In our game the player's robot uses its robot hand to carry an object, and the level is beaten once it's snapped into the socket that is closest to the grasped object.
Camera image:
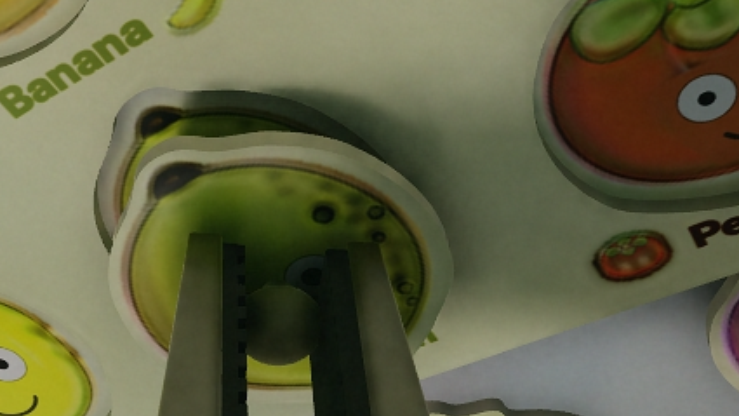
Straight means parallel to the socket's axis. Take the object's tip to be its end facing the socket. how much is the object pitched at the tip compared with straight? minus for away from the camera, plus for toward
-2°
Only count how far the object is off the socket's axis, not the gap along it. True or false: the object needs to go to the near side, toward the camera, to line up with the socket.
False
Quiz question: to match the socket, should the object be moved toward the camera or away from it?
Away from it
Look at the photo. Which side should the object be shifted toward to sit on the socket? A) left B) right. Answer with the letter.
A
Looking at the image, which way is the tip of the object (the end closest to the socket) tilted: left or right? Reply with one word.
left
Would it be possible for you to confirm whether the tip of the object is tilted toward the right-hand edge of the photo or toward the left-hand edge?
It is tilted toward the left-hand edge.
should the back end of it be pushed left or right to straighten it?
left
